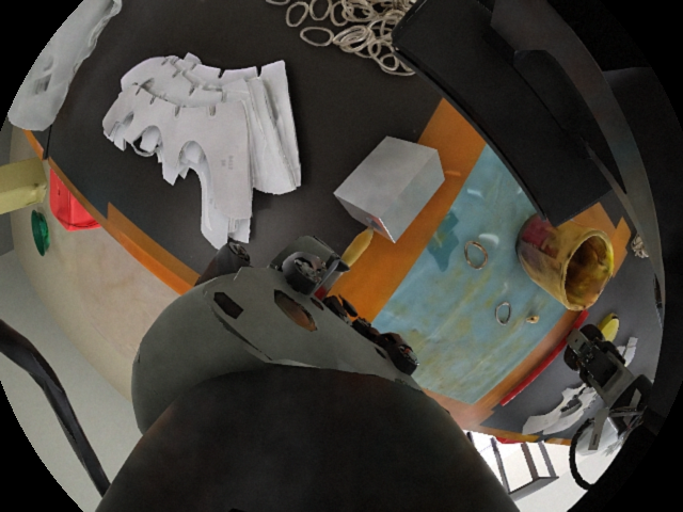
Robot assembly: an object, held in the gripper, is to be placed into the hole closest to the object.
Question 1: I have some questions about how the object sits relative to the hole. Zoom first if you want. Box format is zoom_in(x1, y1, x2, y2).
zoom_in(320, 190, 430, 300)
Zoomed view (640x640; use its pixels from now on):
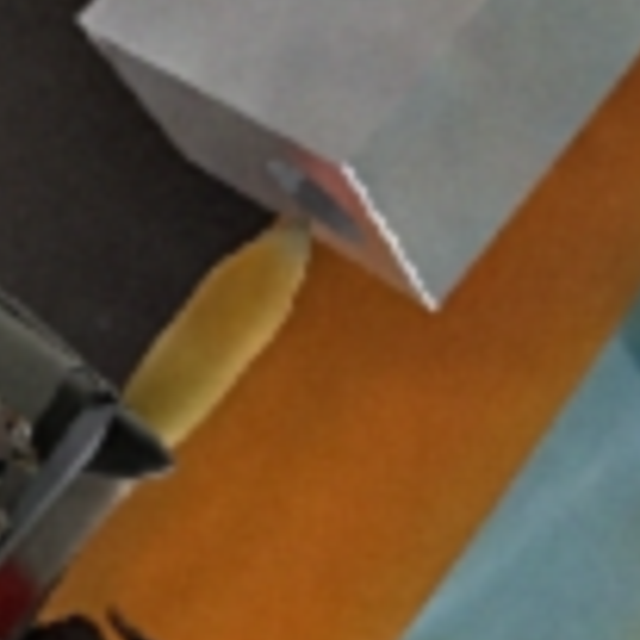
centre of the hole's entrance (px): [318, 203]
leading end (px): [311, 218]
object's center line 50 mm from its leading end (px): [18, 575]
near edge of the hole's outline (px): [327, 192]
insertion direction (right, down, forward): [0.65, -0.76, 0.04]
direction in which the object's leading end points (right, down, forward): [0.63, -0.77, 0.10]
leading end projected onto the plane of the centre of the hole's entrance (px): [312, 217]
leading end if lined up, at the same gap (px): [317, 204]

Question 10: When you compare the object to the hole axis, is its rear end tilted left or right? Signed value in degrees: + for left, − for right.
-0.9

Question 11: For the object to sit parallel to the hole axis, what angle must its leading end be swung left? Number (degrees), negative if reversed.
-0.9

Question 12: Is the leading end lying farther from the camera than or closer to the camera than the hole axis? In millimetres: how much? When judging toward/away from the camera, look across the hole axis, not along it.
Unclear from this view: somewhere between 0 mm and 13 mm farther. A closer look or another angle would help.
